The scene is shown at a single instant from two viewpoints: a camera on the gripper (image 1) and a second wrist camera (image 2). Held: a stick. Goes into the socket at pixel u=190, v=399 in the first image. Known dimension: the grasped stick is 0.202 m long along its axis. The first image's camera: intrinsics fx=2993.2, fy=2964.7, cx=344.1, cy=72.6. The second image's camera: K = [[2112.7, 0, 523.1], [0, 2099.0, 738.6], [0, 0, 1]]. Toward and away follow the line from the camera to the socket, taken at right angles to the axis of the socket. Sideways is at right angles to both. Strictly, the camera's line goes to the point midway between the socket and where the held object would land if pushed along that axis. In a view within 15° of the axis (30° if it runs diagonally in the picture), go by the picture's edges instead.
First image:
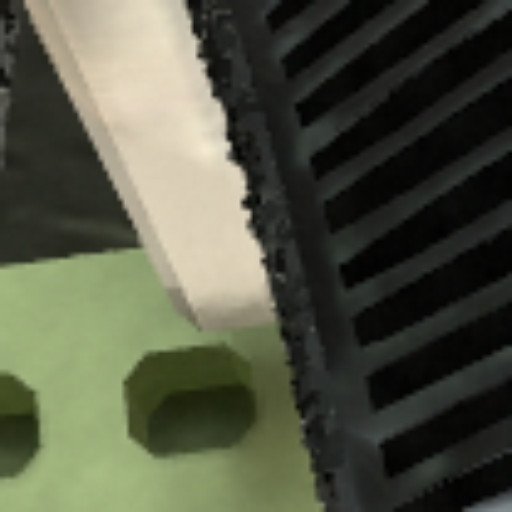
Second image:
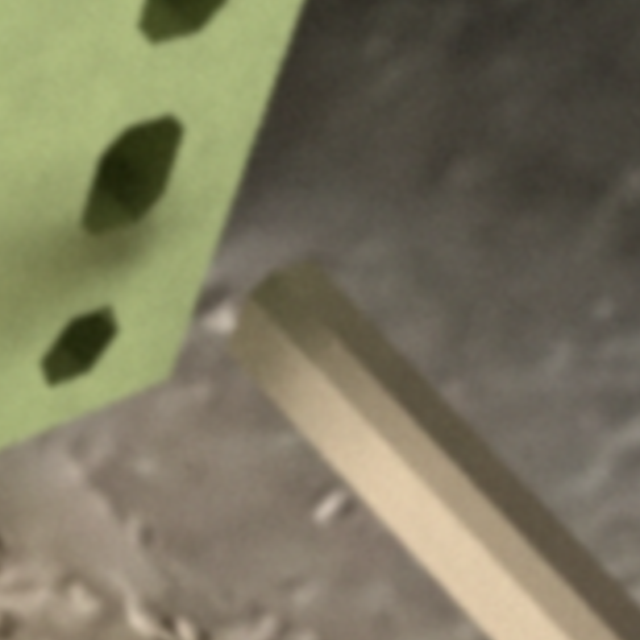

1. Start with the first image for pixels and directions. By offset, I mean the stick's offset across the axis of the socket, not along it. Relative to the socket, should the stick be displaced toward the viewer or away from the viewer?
Toward the viewer

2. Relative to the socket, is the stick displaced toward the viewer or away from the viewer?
Away from the viewer

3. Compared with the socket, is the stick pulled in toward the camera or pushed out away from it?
Pushed out

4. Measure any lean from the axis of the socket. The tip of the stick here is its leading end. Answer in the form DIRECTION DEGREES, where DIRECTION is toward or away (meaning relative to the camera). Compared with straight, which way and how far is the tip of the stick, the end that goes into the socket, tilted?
away 5

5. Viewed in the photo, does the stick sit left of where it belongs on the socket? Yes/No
No
